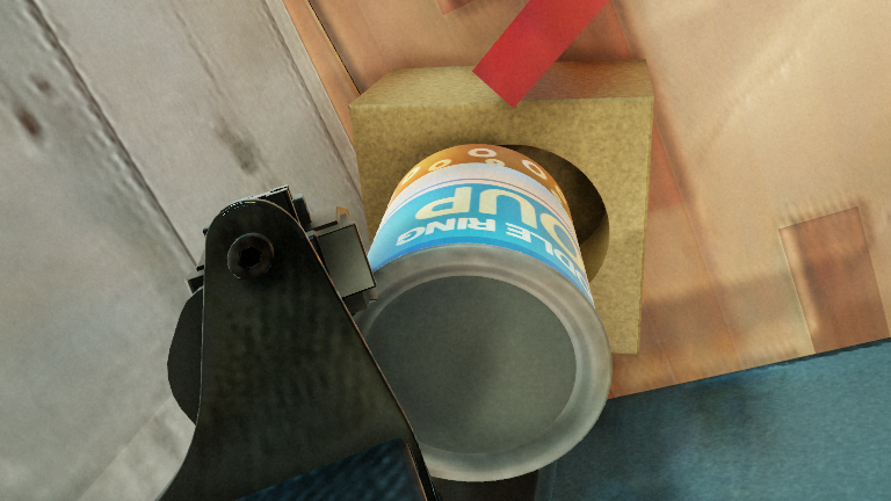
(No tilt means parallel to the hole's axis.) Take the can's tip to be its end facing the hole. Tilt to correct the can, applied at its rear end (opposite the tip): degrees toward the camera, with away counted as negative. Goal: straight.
-5.2°
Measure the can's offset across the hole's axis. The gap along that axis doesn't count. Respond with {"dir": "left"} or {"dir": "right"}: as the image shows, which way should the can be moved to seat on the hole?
{"dir": "right"}
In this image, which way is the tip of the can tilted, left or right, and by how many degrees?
Left, 7.1 degrees
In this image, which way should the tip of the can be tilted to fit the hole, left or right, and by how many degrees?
Right, 7.1 degrees
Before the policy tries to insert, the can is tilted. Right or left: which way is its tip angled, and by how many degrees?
Left, 7.1 degrees
